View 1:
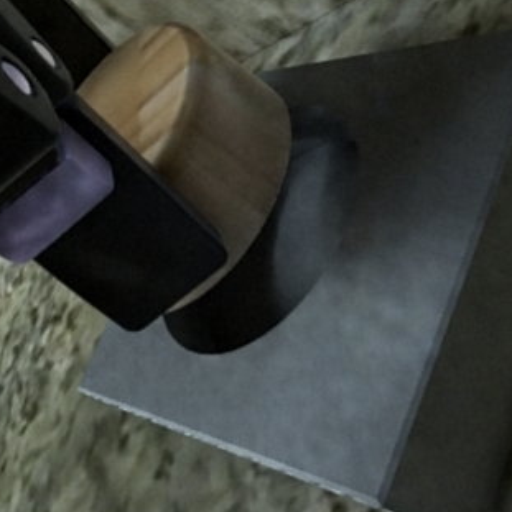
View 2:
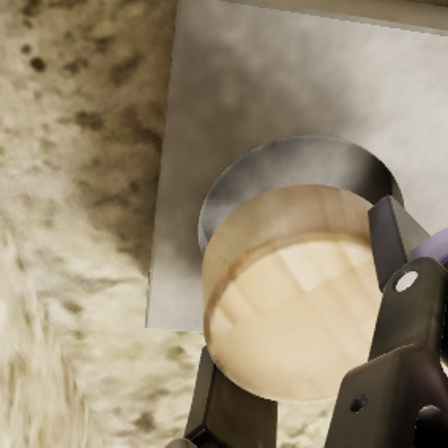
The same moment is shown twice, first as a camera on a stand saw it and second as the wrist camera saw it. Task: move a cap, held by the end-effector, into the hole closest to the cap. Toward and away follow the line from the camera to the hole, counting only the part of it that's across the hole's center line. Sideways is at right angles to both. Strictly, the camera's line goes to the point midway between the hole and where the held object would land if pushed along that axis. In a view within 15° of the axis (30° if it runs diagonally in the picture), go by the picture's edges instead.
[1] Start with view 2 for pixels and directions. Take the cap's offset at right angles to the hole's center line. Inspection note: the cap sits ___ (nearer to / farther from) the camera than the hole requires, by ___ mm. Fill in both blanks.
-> Farther from, 5 mm

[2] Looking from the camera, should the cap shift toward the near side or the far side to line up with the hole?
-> Near side

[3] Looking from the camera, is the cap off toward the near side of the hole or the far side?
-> Far side

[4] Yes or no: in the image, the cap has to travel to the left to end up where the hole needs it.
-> No
